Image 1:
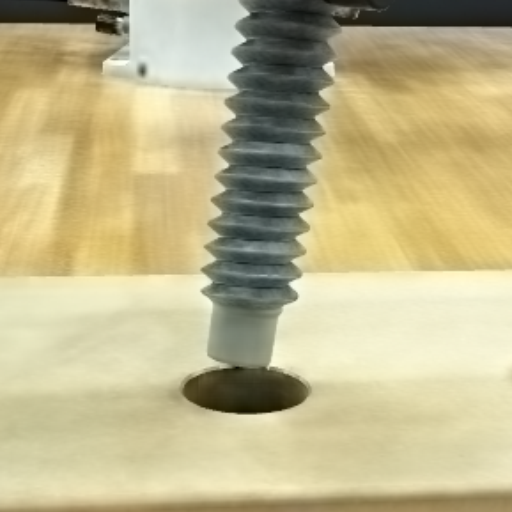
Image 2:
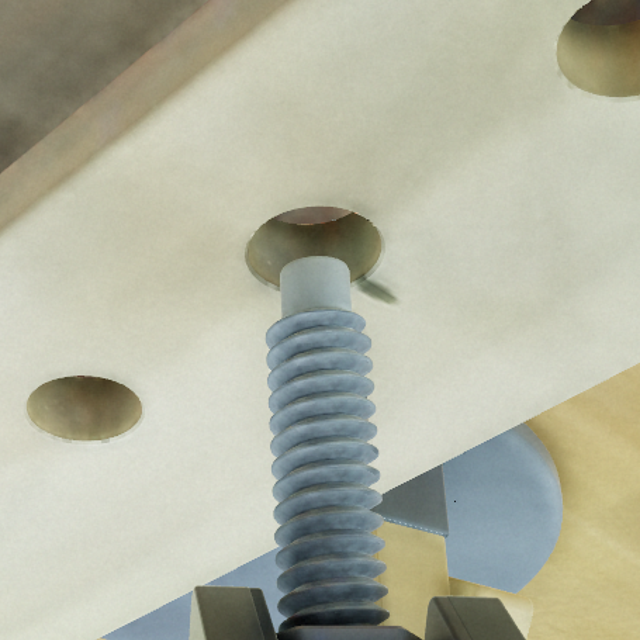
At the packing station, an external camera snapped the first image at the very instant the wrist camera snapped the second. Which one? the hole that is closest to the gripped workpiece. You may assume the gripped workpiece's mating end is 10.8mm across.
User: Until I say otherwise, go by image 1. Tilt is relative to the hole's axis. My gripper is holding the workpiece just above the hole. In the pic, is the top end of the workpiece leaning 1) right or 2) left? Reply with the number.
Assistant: 1

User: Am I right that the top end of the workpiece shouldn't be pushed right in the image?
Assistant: Yes

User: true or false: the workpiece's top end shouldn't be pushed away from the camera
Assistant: true

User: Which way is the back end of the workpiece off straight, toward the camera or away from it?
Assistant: Away from the camera, by 11°.

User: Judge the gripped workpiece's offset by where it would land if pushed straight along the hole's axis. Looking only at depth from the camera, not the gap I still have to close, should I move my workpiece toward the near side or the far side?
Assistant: Toward the far side.

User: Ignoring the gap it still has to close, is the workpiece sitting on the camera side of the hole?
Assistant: Yes

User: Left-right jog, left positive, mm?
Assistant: -1 mm

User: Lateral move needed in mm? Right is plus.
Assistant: 1 mm

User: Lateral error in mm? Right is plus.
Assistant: -1 mm
